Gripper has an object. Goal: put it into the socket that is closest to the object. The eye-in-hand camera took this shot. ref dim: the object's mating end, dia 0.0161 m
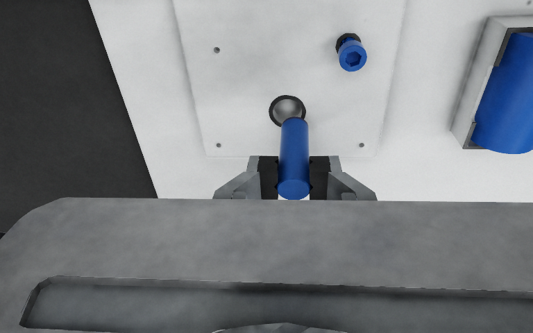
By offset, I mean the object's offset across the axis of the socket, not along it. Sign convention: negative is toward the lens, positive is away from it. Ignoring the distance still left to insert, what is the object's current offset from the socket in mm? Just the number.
7
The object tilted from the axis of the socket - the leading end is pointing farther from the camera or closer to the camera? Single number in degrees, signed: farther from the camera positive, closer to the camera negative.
-5.3
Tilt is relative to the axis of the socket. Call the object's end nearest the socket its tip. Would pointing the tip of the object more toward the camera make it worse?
Yes
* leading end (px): x=294, y=127
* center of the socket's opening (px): x=287, y=112
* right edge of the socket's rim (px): x=302, y=112
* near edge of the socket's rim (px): x=287, y=99
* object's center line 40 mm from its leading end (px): x=293, y=174
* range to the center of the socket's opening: 19.6 cm
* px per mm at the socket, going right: 1.7
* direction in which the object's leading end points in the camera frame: [0.08, -0.68, 0.73]
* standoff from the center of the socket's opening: 5 mm
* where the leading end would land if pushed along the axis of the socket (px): x=294, y=123
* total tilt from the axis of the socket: 5.3°
